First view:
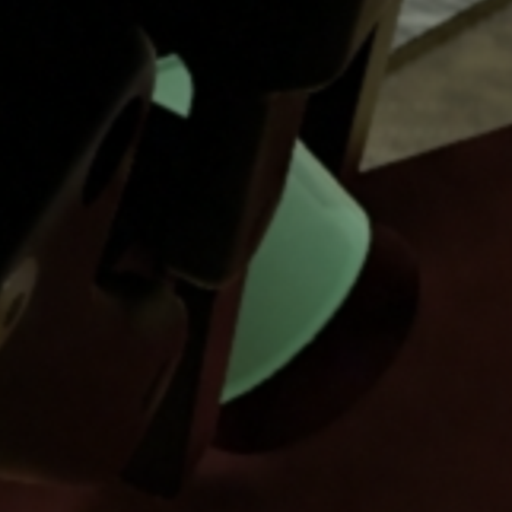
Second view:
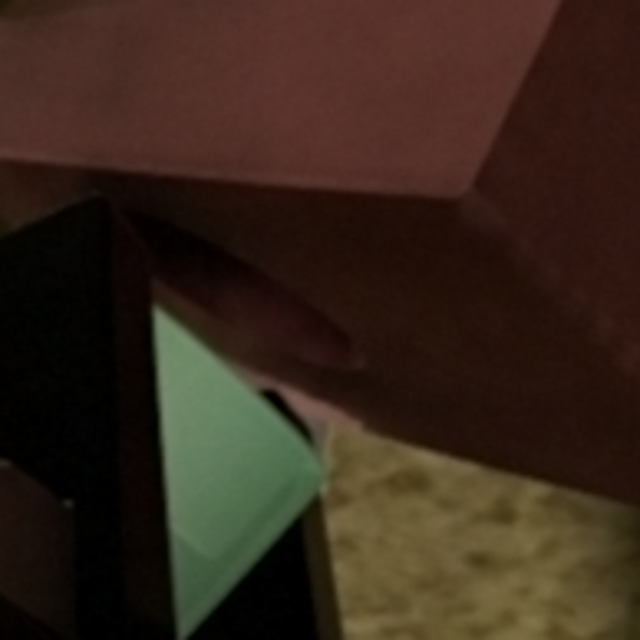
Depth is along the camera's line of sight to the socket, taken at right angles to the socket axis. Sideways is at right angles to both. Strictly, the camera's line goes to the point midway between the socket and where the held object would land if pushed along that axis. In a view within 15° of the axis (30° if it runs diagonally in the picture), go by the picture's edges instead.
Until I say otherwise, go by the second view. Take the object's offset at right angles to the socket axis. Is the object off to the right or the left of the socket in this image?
The right
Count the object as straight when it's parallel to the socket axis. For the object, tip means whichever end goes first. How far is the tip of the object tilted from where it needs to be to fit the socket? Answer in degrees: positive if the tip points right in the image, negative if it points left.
+12°
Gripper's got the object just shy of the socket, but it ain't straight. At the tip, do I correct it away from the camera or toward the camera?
Away
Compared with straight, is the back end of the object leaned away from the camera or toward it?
Away from the camera
